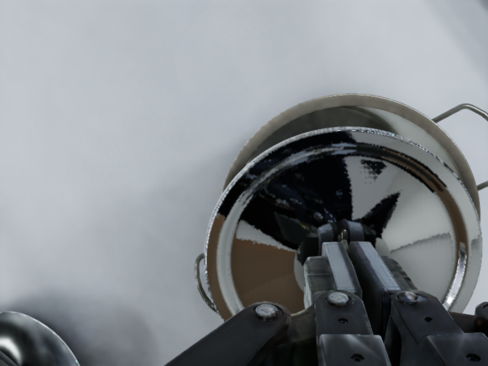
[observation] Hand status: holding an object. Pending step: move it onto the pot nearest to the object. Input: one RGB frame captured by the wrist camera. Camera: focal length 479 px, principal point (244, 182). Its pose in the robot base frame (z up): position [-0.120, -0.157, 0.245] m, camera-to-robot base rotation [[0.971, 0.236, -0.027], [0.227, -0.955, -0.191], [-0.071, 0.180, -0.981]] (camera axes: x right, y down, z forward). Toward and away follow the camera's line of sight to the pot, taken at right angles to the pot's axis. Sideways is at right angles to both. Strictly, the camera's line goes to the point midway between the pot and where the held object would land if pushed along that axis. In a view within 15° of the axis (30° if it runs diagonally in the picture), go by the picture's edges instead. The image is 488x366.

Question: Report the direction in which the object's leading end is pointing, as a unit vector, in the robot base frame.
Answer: [-0.07, 0.11, -0.99]
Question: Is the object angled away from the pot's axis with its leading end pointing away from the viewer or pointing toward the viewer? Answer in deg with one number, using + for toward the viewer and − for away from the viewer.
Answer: +7
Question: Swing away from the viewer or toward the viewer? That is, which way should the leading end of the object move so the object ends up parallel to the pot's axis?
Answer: Away
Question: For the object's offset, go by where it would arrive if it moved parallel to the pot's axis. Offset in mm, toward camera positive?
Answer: -9.5 mm
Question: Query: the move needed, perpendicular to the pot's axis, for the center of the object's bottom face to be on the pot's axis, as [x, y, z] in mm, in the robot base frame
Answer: [0.1, 12.1, 0.0]
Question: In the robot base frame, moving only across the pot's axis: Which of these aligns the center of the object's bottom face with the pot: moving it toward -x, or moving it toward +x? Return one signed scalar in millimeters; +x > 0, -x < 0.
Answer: +0.1
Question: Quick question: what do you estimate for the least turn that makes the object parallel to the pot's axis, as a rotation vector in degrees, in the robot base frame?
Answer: [-6, -4, 0]
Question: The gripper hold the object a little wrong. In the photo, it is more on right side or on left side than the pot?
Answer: Left side
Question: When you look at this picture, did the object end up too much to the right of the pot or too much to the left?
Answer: left
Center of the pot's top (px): (346, 224)
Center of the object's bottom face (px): (340, 260)
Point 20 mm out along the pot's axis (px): (355, 240)
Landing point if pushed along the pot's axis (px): (338, 254)
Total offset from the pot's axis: 12.1 mm
